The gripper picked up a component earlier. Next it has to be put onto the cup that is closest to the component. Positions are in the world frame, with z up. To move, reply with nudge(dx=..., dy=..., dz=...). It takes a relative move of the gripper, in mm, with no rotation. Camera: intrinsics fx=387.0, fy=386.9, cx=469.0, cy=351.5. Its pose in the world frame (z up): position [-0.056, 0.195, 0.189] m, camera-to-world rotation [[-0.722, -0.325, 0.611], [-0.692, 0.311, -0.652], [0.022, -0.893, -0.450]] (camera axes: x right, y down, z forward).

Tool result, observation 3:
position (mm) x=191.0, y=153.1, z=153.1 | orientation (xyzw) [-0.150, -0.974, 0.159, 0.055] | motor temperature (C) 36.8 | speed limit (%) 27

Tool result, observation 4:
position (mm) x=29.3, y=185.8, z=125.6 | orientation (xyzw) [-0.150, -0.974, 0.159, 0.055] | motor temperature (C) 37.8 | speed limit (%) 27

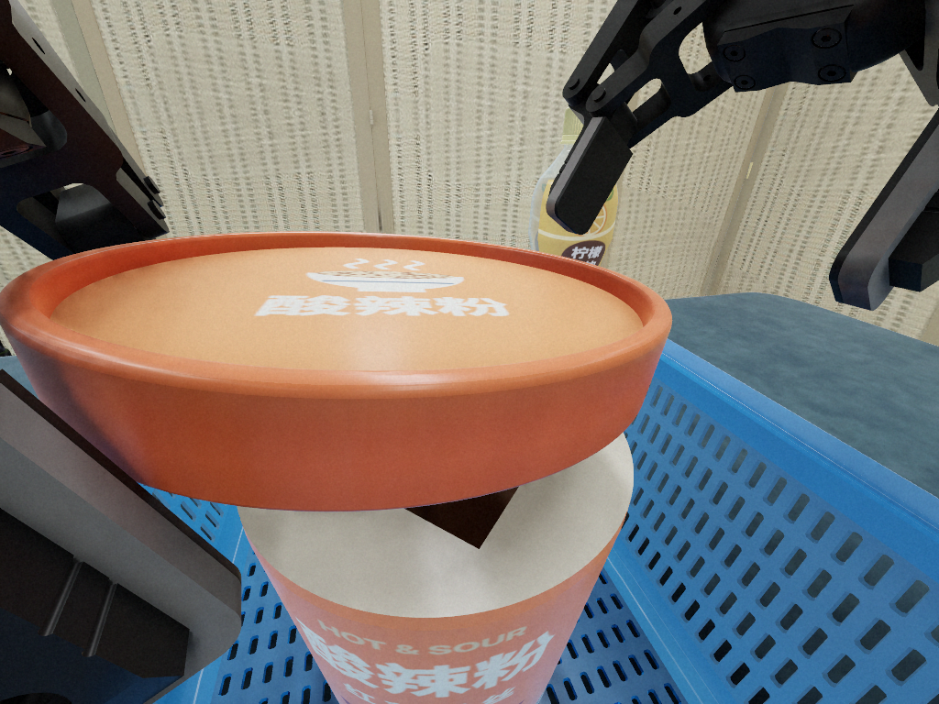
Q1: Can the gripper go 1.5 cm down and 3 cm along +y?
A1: nudge(dx=0.0, dy=30.0, dz=-15.0)

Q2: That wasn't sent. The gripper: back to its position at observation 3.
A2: nudge(dx=161.7, dy=-32.7, dz=27.5)
